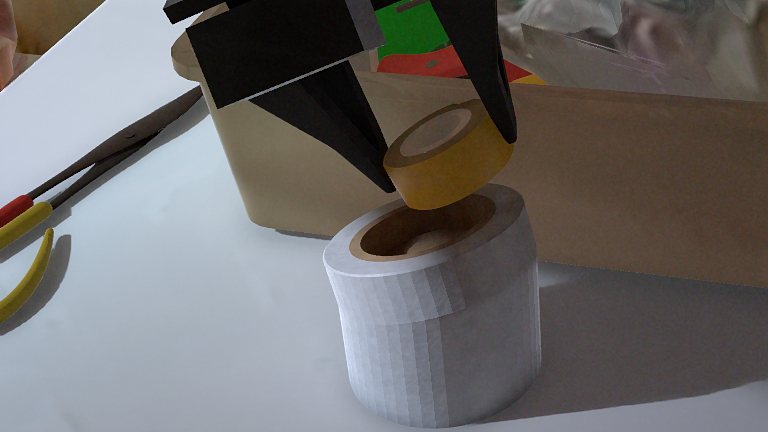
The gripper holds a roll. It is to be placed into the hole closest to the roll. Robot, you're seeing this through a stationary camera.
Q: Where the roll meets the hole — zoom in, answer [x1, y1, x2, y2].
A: [210, 0, 590, 380]
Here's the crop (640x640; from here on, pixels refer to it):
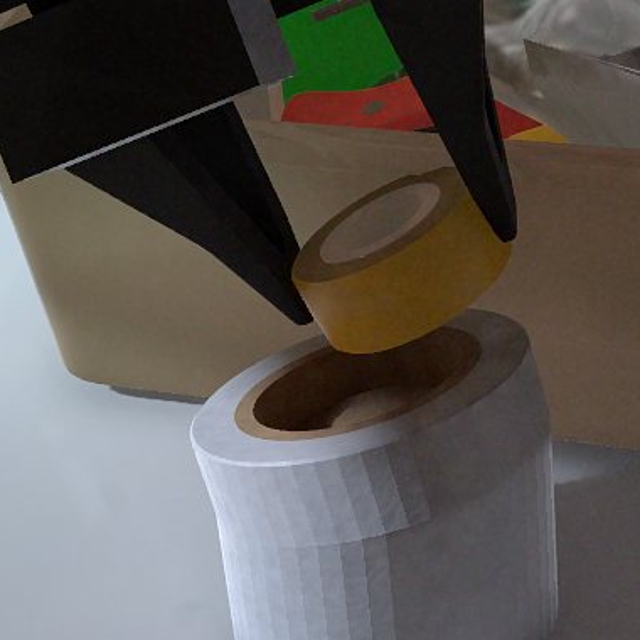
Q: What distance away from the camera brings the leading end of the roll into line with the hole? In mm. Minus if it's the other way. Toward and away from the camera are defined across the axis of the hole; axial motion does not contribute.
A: -16
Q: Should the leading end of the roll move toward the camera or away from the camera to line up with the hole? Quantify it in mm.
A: 16 mm toward
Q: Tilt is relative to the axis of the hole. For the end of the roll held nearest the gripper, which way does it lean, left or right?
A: left
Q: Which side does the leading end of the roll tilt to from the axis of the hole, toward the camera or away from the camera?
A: away
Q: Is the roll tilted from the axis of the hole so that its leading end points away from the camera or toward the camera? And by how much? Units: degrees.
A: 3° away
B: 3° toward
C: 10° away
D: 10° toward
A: A
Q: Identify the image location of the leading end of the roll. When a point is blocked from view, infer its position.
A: (422, 295)
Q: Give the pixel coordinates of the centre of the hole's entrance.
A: (356, 381)
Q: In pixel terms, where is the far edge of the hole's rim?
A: (348, 346)
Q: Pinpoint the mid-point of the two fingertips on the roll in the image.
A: (408, 269)
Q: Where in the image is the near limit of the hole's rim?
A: (366, 419)
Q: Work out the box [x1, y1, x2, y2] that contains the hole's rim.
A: [253, 334, 462, 431]
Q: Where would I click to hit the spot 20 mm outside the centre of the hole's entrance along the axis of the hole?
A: (328, 291)
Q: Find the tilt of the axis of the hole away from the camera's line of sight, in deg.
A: 70
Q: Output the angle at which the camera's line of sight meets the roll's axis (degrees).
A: 69
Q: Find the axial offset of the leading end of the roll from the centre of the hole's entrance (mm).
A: 8
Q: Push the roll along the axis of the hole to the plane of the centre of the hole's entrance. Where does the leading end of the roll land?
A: (432, 330)
